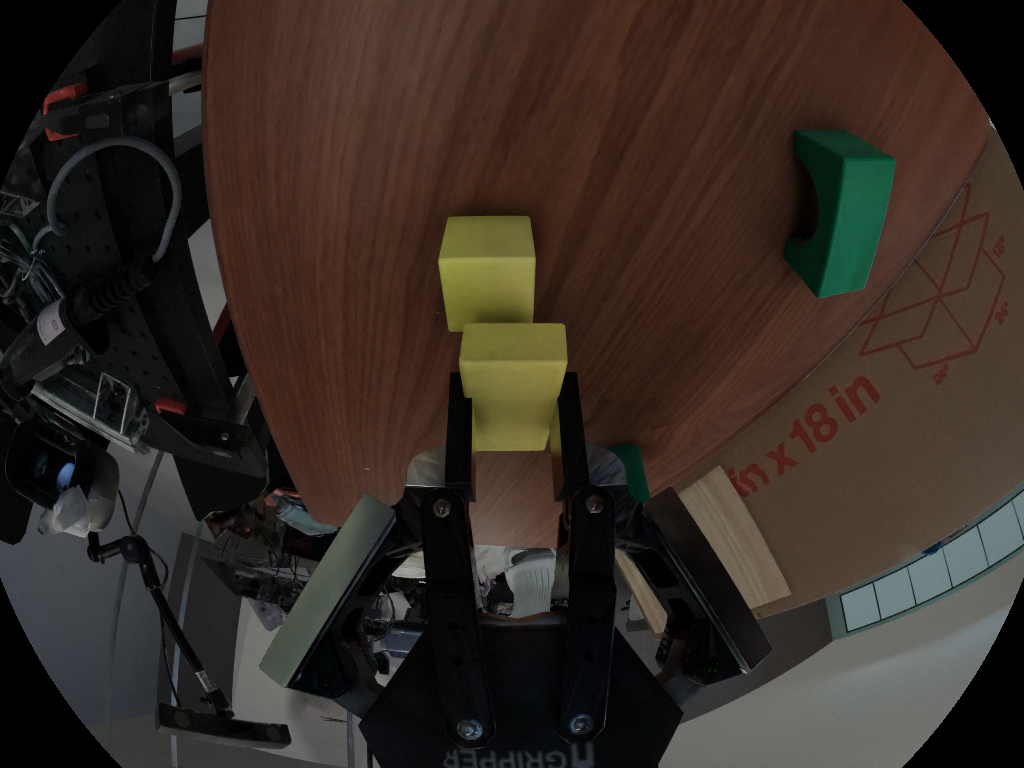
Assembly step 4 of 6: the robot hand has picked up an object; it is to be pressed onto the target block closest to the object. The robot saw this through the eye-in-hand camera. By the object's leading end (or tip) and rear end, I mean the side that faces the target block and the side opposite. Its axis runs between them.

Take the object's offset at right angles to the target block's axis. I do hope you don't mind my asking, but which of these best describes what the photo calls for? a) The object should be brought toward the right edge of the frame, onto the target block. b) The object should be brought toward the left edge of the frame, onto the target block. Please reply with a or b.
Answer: b
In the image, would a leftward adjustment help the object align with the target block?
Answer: Yes
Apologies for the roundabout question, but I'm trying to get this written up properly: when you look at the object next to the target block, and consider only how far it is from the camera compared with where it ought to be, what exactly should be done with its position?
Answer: Move it closer to the camera
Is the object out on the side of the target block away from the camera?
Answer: Yes
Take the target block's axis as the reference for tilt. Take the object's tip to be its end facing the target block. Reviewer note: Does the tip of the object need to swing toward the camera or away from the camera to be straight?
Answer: The tip needs to swing 7° away from the camera.
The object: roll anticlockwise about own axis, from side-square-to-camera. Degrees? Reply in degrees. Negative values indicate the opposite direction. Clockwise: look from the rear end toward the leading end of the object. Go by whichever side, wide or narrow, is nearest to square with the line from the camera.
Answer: -2
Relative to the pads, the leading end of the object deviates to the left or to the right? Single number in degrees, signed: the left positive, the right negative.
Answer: 0
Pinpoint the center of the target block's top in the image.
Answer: (488, 298)
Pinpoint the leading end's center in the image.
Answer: (512, 379)
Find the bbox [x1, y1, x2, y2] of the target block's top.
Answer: [436, 258, 538, 333]
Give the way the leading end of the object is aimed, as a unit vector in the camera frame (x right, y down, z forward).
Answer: [-0.02, -0.85, 0.53]
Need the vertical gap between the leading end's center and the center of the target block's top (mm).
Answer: 9.0 mm
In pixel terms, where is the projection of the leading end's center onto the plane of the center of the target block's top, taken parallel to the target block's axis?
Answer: (511, 360)
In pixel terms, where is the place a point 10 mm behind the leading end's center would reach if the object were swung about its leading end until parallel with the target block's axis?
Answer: (512, 402)
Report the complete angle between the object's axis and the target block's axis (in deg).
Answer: 7 deg
